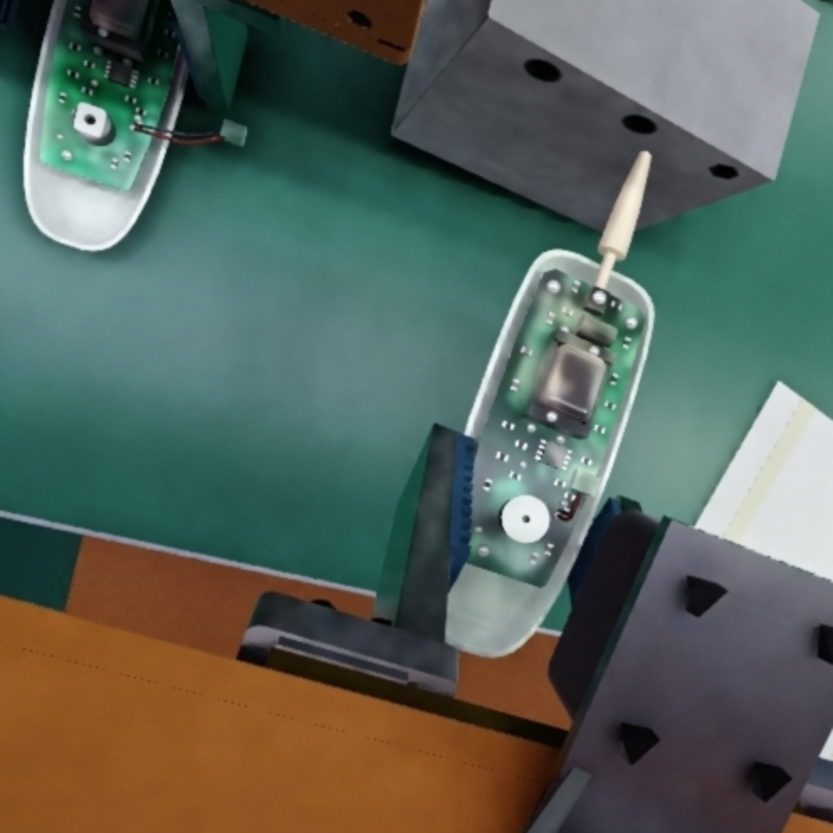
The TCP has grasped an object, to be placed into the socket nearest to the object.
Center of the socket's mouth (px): (639, 124)
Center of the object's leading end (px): (645, 154)
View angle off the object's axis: 60°
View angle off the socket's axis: 63°
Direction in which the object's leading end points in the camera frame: [0.33, -0.94, 0.04]
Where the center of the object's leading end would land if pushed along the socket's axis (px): (655, 115)

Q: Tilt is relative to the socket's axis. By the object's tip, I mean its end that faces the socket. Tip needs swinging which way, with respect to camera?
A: Toward the camera.

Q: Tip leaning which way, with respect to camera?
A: Away from the camera.

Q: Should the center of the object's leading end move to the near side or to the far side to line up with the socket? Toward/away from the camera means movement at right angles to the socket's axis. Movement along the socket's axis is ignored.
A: Far side

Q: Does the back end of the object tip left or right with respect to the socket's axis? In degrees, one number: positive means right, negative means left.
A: -4

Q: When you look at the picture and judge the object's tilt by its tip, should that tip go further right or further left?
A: The tip should go further left.
